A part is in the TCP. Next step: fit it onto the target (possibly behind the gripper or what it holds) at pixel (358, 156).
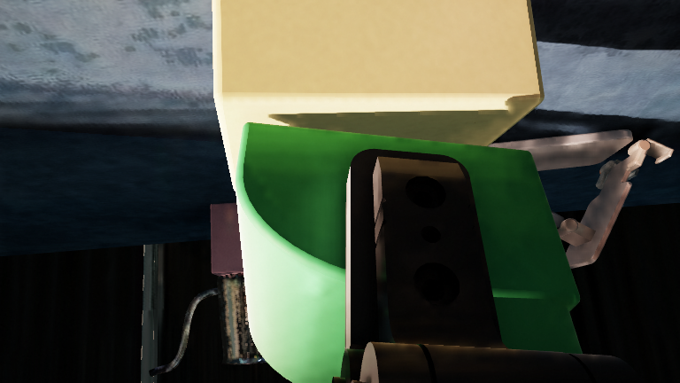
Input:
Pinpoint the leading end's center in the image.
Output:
[370, 221]
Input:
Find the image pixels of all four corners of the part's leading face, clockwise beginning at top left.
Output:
[242, 118], [538, 138], [450, 287], [253, 279]
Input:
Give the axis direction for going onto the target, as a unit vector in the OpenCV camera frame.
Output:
[-0.07, -0.97, 0.24]
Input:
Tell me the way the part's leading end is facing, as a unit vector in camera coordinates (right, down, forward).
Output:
[-0.01, -0.78, 0.62]
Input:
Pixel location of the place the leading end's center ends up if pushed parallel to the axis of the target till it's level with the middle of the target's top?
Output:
[364, 156]
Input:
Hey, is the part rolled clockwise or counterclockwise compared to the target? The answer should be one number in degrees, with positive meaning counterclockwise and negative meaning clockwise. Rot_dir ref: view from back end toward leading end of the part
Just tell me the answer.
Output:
0
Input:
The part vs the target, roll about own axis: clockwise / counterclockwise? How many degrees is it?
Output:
0°
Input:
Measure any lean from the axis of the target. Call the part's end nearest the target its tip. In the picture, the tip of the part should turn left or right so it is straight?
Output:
left
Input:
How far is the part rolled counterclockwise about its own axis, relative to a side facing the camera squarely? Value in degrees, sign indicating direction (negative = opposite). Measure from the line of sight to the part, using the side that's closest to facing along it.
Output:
-11
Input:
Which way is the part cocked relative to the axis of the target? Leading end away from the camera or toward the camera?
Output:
away
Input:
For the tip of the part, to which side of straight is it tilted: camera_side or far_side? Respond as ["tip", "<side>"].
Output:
["tip", "far_side"]
